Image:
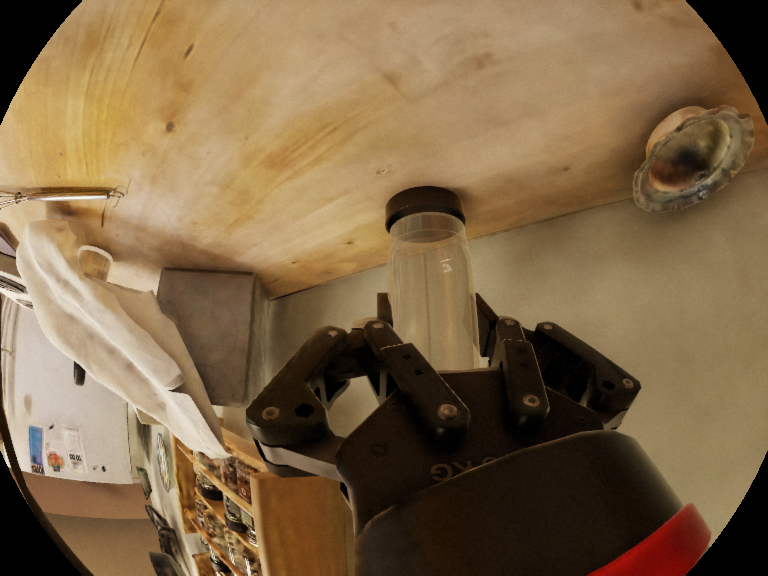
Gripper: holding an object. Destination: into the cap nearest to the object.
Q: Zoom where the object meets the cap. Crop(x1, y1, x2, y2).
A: crop(280, 140, 590, 450)
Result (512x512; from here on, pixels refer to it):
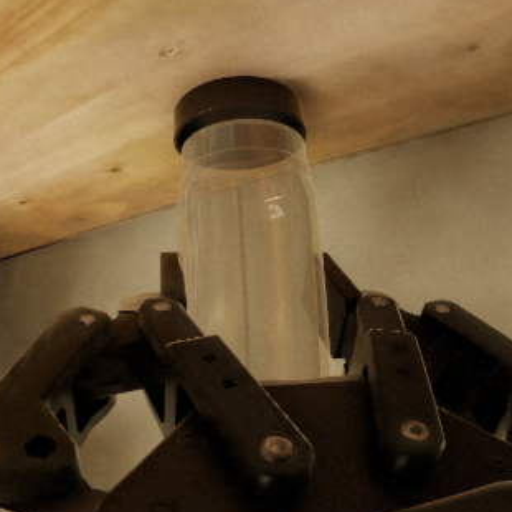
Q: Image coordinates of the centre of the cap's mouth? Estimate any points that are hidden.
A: [240, 141]
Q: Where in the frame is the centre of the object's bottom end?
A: [243, 151]
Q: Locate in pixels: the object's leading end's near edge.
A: [240, 118]
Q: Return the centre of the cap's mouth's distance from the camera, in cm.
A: 18.1 cm
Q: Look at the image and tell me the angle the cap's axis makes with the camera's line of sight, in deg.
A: 60
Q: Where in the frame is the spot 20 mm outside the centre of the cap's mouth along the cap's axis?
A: [244, 189]
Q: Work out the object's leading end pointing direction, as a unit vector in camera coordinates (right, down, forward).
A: [-0.01, -0.96, 0.30]
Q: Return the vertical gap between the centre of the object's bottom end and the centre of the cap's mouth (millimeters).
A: 8
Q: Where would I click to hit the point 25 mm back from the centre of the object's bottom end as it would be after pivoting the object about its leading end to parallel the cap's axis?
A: [248, 215]
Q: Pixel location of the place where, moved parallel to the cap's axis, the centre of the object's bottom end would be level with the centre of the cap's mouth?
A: [241, 133]
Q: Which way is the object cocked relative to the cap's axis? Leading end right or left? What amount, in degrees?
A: 1° right
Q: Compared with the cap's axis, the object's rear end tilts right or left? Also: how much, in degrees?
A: 1° left
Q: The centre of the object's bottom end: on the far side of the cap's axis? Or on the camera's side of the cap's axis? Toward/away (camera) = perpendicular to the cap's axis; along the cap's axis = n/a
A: Camera's side
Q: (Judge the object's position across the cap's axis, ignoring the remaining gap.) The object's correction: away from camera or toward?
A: Away from the camera.
